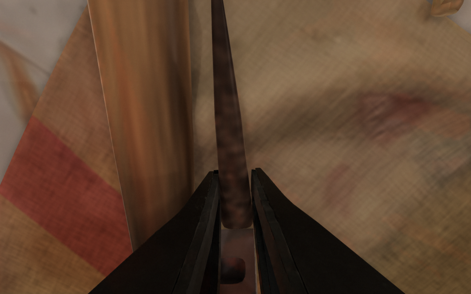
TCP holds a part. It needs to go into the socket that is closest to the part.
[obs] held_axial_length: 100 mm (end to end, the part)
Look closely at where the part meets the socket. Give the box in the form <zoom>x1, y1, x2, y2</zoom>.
<zoom>80, 4, 370, 294</zoom>
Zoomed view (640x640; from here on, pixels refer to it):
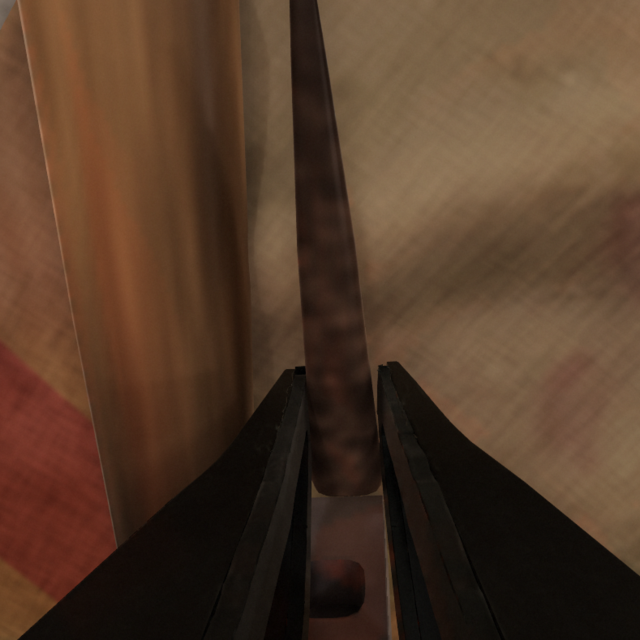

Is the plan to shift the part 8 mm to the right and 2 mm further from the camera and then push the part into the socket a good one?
Not yet. That move goes the wrong way. Swing the part's back end 8 degrees further from the camera, pivoting on its leading end. Move the part 8 mm to the left and 2 mm further from the camera. Then guide it straight in.
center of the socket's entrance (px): (328, 586)
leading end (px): (348, 473)
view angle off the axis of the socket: 44 degrees
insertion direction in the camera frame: [0.09, 0.97, 0.24]

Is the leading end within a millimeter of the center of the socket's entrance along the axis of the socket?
no
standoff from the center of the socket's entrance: 34 mm
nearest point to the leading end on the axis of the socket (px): (315, 472)
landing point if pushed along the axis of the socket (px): (359, 588)
